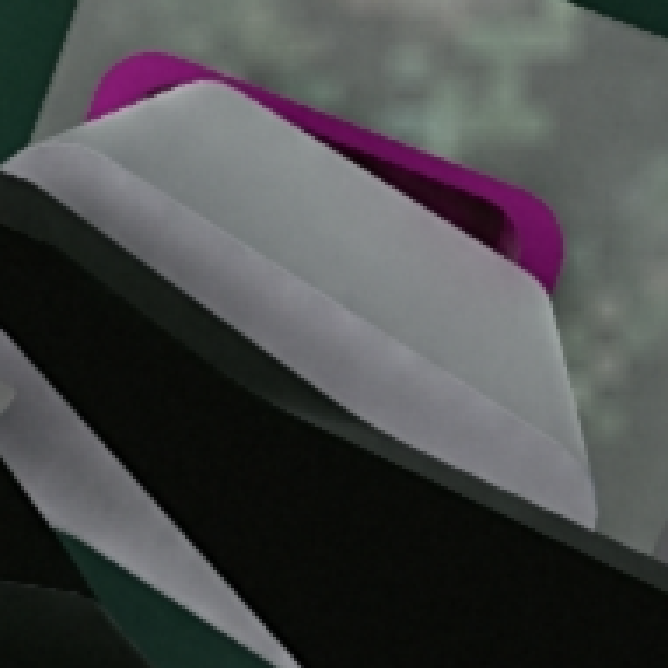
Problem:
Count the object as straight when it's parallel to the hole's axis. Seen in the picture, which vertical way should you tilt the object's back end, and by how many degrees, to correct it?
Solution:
Up, 5°
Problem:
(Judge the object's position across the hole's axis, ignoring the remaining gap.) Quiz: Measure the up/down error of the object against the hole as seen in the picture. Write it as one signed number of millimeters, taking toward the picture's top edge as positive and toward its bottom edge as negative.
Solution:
-1.8 mm
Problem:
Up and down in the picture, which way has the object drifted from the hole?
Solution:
Down
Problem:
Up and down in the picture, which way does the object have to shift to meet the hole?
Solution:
Up
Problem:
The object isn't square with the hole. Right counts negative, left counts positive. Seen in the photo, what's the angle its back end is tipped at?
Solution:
2°
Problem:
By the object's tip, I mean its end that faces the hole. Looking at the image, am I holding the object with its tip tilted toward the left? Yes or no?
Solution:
No
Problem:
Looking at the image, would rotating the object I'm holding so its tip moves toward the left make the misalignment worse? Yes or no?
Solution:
No
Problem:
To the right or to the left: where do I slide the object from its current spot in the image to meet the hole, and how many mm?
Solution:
To the left, 3.7 mm
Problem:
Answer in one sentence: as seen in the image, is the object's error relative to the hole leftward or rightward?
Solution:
Its error is rightward.
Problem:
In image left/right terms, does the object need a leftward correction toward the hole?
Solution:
Yes
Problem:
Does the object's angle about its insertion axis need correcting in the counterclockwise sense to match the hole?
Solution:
Yes.
